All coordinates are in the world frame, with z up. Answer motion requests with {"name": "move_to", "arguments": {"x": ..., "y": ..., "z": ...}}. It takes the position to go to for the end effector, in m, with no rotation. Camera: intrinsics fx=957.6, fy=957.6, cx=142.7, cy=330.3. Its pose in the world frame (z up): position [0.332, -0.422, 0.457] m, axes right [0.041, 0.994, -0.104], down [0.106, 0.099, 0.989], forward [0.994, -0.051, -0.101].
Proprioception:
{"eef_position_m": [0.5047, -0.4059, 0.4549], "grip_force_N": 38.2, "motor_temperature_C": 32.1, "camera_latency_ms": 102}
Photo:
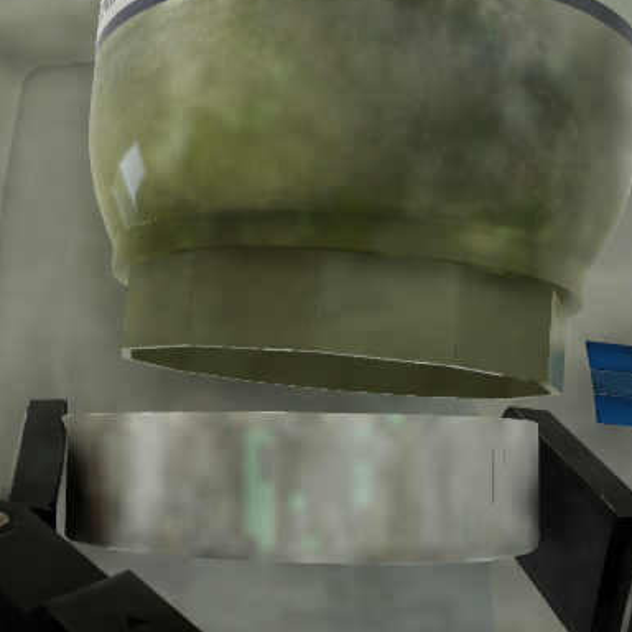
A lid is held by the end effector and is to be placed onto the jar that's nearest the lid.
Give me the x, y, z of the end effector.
[0.5047, -0.4059, 0.4549]
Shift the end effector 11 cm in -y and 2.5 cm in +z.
{"name": "move_to", "arguments": {"x": 0.5047, "y": -0.5159, "z": 0.4799}}
